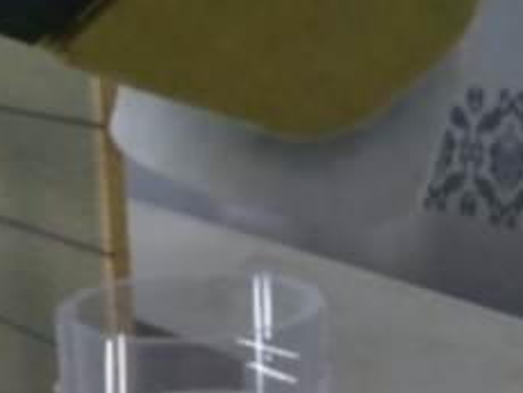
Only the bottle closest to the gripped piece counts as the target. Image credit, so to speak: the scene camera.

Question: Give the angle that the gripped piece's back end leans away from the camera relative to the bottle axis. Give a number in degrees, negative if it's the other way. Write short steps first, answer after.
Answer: If it were straight, the gripped piece would be seen about 80° from end-on
It's seen about 75° from end-on
Its back end leans 80 - 75 = 5° nearer to the camera, so its lower end points further from the camera
=> -5

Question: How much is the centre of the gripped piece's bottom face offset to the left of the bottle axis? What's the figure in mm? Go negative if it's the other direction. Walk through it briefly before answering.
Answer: Lower end at [266, 164], bottle at [188, 303]
Gap along the axis ≈ 11.4 mm
Pushed straight on, it lands at [268, 282]
Its miss has a component of 80.5 px to the right
Scale that way ≈ 10.17 px/mm
Offset = 80.5 / 10.17 = 7.9 mm
=> -7.9

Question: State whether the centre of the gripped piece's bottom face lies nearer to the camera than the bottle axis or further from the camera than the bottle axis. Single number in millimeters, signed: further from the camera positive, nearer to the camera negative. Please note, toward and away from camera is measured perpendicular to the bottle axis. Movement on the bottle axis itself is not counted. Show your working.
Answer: Lower end at [266, 164], bottle at [188, 303]
Gap along the axis ≈ 11.4 mm
Pushed straight on, it lands at [268, 282]
Its miss has a component of 17.4 px further from the camera
Scale that way ≈ 2.64 px/mm
Offset = 17.4 / 2.64 = 6.6 mm
=> +6.6

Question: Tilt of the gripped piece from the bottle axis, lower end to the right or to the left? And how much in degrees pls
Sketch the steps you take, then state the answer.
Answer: Lower end at [266, 164]
10 mm back along its center line: [294, 57]
If it were straight, that would be at [265, 53]
The difference has a component of 29.2 px to the right
At about 10.86 px/mm, that's 29.2 / 10.86 = 2.7 mm
Its back end leans asin(2.7 / 10) = 16° that way, so its lower end points to the left
=> 16° left
